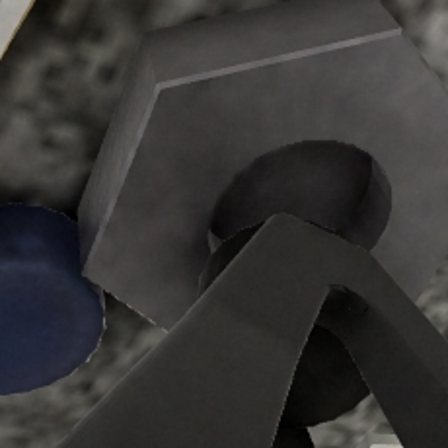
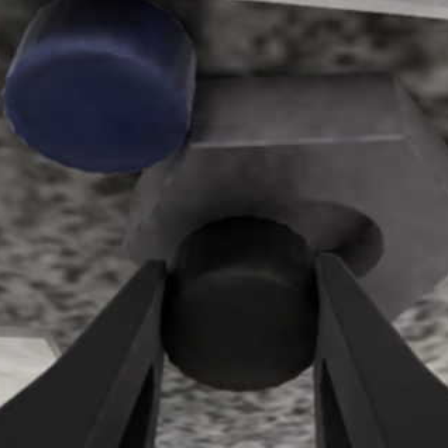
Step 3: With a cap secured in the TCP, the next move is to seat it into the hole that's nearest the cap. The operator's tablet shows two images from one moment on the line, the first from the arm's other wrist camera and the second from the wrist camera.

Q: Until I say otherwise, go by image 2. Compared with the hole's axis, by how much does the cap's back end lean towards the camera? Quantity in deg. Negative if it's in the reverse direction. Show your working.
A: If it were straight, the cap would be seen about 58° from end-on
It's seen about 43° from end-on
Its back end leans 58 - 43 = 15° closer to the camera, so its leading end points farther from the camera
Answer: 15

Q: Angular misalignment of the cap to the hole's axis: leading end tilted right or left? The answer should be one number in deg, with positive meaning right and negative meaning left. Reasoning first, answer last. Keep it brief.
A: Leading end at (243, 273)
10 mm back along its center line: (242, 320)
If it were straight, that would be at (241, 331)
The difference has a component of 0.8 px right
At about 6.61 px/mm, that's 0.8 / 6.61 = 0.1 mm
Its back end leans asin(0.1 / 10) = 1° that way, so its leading end points left
Answer: -1

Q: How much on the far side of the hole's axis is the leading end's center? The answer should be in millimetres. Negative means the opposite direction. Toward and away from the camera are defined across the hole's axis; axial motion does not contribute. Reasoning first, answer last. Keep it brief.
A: Image 2: leading end at (243, 273), hole at (302, 249)
Image 1: leading end at (286, 291), hole at (302, 220)
Let g be the gap along the axis, d the offset away from image 2's camera, and s the offset to the right in image 2
s ≈ -9.7 mm
In image 2 it looks 3.5 mm out along the axis: 0.83 g + 0.55 d + 0.03 s = 3.5
In image 1 it looks -6.0 mm across the axis (right is positive): 0.7 d + 0.71 s = -6.0
Solving: g = 3.7 mm, d = 1.3 mm
Answer: 1.3

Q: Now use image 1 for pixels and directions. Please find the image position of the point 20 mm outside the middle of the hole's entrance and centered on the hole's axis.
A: (350, 332)

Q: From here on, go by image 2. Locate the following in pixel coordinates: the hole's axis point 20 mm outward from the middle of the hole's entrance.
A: (307, 370)

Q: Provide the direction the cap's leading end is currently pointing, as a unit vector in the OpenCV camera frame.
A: [0.01, -0.41, 0.91]

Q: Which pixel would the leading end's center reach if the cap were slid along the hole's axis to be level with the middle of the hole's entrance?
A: (244, 254)

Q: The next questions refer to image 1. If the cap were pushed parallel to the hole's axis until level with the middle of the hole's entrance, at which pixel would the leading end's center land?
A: (279, 273)
